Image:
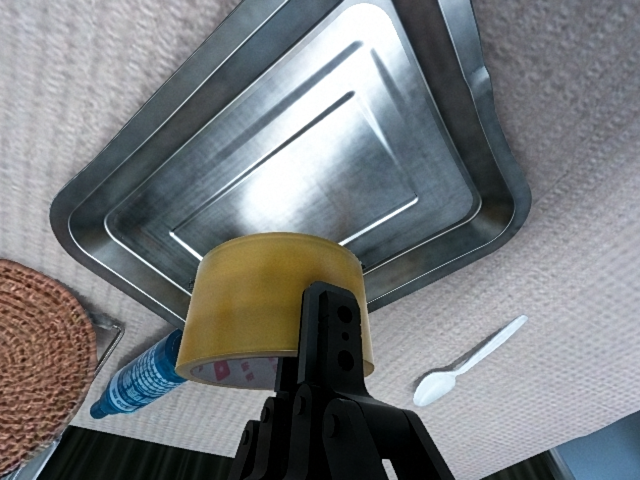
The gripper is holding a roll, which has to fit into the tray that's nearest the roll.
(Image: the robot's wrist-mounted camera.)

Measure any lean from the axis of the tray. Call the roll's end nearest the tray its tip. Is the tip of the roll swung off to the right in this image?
No.
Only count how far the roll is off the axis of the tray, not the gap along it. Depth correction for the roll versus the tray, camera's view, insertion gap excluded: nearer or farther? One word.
nearer
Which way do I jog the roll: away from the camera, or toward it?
toward
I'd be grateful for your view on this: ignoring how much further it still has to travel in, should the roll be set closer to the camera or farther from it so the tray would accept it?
closer
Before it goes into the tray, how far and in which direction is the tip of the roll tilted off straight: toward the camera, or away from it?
20° toward the camera
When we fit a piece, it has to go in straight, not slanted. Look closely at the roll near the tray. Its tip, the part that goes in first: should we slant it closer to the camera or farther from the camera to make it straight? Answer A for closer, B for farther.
B
